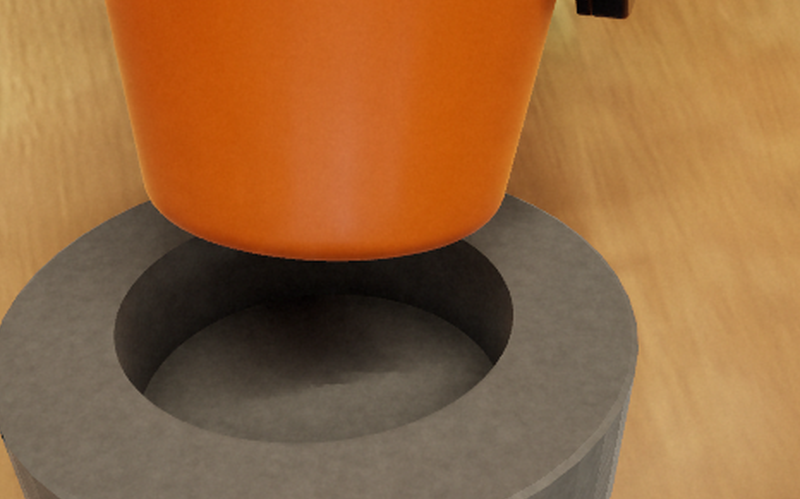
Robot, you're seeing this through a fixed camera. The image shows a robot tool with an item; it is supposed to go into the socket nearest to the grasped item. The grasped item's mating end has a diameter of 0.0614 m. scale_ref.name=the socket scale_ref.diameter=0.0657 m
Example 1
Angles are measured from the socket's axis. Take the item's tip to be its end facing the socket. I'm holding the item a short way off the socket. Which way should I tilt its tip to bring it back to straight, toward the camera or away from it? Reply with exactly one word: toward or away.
away

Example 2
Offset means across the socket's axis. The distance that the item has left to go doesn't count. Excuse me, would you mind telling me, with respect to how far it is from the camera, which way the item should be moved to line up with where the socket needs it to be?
Nearer the camera

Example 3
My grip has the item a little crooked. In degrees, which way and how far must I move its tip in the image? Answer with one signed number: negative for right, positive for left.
-5°

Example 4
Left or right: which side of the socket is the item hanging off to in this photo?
right

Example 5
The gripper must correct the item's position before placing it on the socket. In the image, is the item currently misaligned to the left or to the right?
To the right
